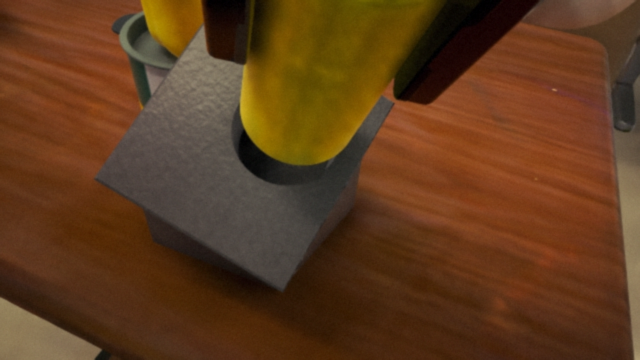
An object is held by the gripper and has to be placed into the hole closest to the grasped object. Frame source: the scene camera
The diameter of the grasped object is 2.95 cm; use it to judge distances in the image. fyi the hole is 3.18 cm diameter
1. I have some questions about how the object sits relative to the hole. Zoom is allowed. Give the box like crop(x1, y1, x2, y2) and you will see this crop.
crop(160, 0, 440, 280)
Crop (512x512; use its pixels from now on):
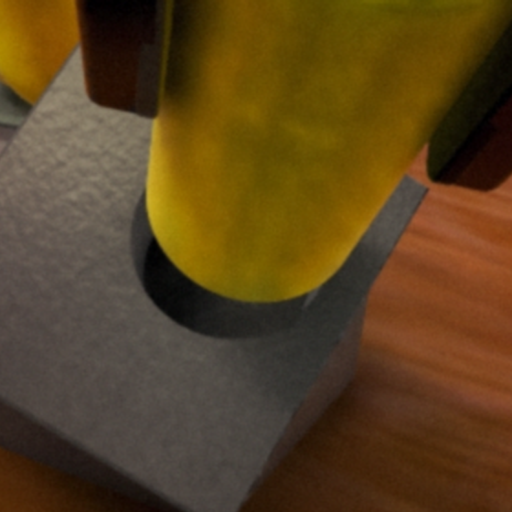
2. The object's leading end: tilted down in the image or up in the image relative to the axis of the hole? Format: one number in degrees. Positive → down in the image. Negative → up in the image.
10.8
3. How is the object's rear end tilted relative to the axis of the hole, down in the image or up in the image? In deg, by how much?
up, 10.8°
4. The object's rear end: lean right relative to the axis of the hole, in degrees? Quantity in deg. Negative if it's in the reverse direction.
6.4
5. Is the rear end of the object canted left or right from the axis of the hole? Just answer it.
right
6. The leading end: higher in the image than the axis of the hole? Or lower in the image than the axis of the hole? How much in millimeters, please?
higher, 0.9 mm
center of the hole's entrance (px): (232, 239)
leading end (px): (254, 202)
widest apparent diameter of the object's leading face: 215 px
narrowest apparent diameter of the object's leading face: 190 px
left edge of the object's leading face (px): (145, 193)
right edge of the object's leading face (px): (358, 211)
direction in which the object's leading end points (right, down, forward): [-0.21, 0.31, 0.93]
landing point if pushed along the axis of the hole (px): (247, 234)
